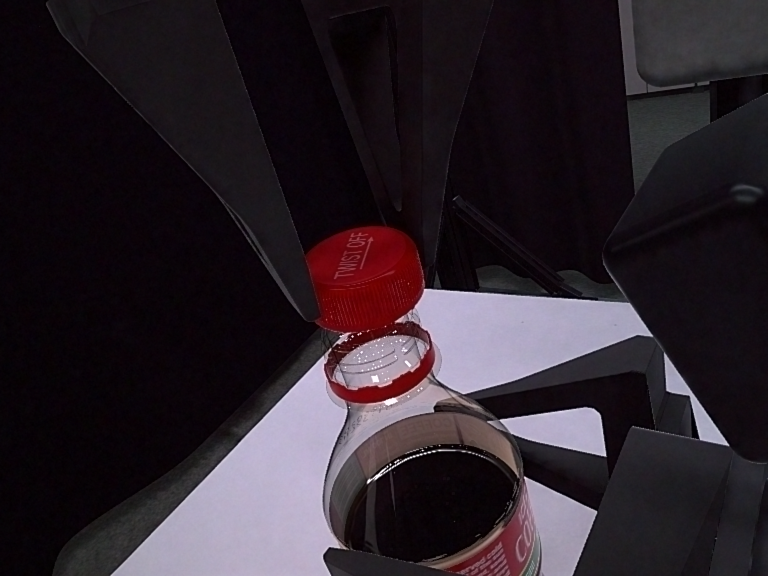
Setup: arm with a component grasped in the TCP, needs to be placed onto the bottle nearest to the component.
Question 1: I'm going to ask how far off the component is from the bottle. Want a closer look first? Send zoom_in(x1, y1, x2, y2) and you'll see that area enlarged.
zoom_in(270, 200, 450, 380)
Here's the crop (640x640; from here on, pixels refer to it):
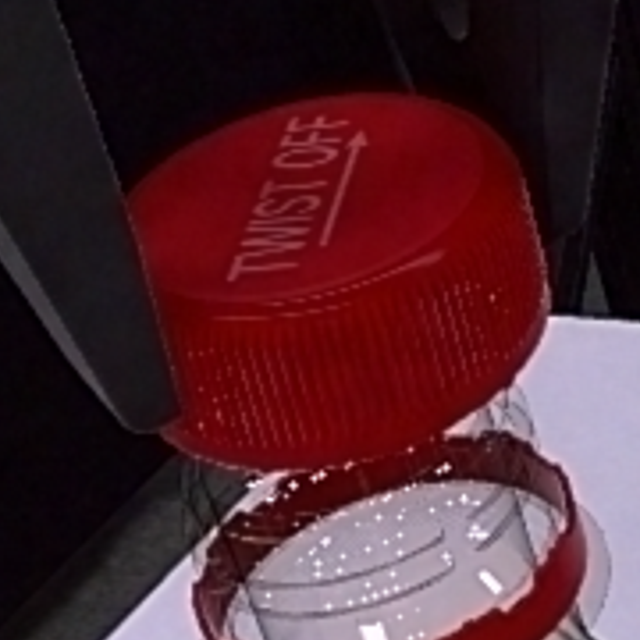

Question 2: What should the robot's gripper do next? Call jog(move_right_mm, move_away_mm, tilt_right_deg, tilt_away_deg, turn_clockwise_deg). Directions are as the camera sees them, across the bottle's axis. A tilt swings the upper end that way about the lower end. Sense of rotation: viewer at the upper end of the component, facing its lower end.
jog(-2.4, 1.7, -3, 7, 0)

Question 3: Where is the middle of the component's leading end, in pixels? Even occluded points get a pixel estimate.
(344, 340)

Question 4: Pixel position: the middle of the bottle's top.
(337, 421)

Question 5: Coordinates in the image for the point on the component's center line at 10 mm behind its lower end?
(310, 224)

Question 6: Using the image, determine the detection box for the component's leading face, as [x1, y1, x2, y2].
[141, 222, 550, 477]

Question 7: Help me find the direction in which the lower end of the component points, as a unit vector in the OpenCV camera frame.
[0.21, 0.80, 0.56]

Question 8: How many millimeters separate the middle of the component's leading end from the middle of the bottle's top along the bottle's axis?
7.0 mm

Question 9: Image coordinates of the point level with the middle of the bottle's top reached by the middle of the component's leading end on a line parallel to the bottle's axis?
(372, 421)
